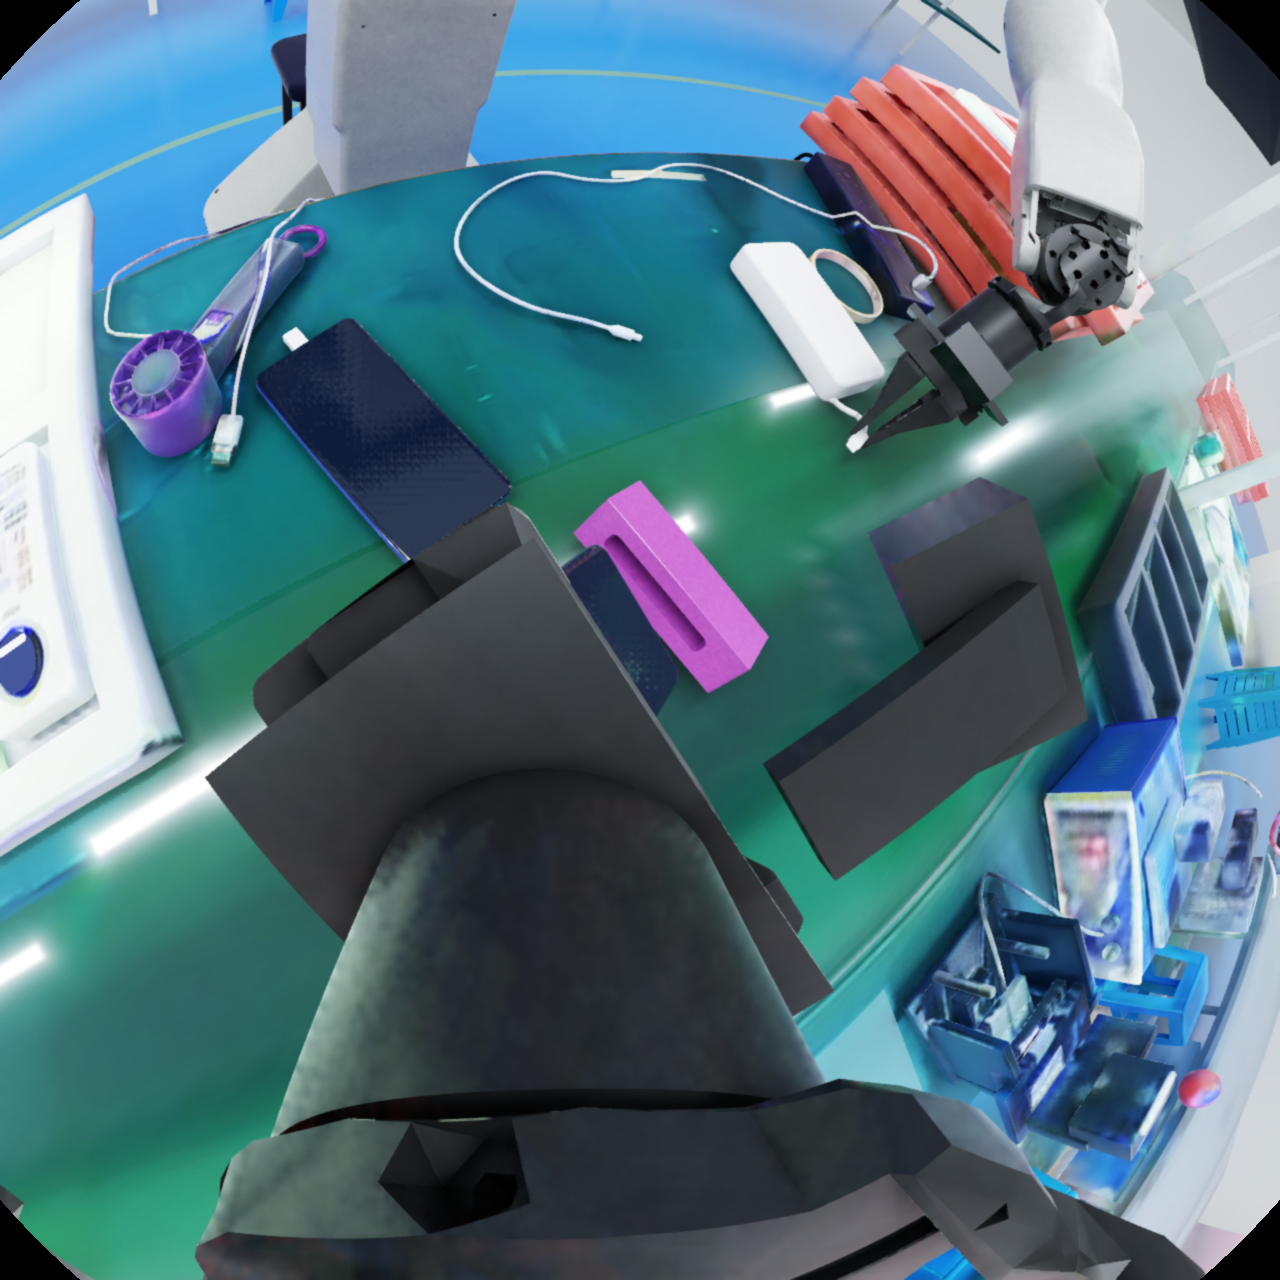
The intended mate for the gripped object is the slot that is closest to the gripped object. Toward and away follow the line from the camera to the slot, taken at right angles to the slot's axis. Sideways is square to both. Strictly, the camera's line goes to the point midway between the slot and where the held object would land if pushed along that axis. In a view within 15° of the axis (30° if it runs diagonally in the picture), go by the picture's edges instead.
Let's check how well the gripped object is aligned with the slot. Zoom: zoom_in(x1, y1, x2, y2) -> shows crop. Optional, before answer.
zoom_in(520, 440, 830, 750)
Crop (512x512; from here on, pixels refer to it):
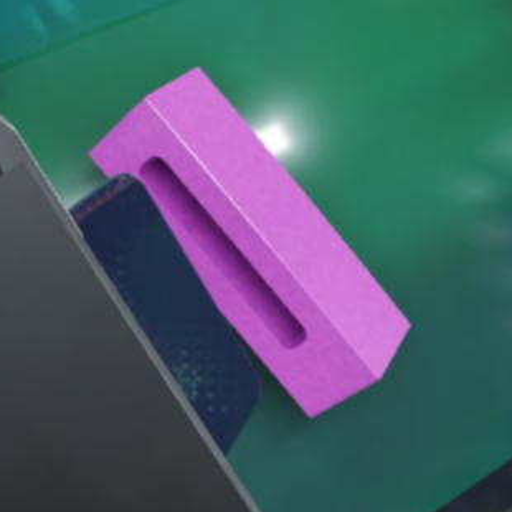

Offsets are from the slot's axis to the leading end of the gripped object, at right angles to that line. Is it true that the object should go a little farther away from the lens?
Yes

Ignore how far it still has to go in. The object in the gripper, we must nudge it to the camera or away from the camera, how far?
Away from the camera, 14.1 mm.

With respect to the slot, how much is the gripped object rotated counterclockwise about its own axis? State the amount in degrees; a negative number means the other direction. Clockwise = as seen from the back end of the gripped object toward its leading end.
-12

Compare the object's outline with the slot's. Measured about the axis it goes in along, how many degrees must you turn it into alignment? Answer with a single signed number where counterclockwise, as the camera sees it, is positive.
+12 degrees

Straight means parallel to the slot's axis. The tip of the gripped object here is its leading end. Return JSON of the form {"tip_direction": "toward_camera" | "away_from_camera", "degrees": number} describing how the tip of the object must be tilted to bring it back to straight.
{"tip_direction": "toward_camera", "degrees": 6}

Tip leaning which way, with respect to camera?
Away from the camera.
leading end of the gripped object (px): (191, 284)
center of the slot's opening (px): (223, 253)
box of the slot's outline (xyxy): [138, 158, 306, 347]
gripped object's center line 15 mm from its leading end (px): (171, 307)
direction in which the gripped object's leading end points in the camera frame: [0.35, -0.44, 0.83]
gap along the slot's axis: 0.0396 m
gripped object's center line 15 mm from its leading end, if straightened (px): (166, 309)
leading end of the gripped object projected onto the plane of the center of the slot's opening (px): (250, 227)
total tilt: 7°
